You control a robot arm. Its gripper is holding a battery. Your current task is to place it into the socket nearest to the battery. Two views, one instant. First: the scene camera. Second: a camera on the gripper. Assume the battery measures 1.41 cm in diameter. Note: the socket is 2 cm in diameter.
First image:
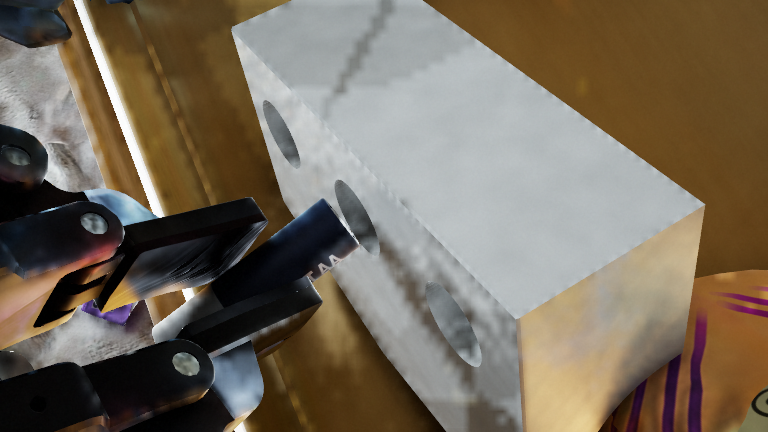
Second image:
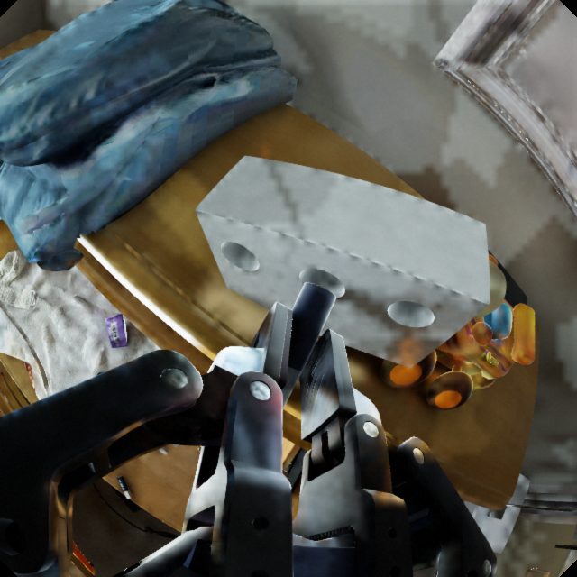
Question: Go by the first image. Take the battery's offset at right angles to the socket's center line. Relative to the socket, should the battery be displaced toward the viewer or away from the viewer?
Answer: Away from the viewer
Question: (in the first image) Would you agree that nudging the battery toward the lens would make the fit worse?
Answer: Yes
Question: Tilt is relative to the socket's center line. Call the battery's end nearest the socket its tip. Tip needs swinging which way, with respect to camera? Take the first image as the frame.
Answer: Away from the camera.
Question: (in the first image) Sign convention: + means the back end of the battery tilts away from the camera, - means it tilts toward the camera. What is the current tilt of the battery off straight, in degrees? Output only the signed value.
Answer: +16.3
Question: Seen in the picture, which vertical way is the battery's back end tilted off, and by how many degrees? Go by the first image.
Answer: Down, 9.3°
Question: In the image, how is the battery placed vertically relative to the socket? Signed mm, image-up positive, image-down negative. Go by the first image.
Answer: +0.9 mm
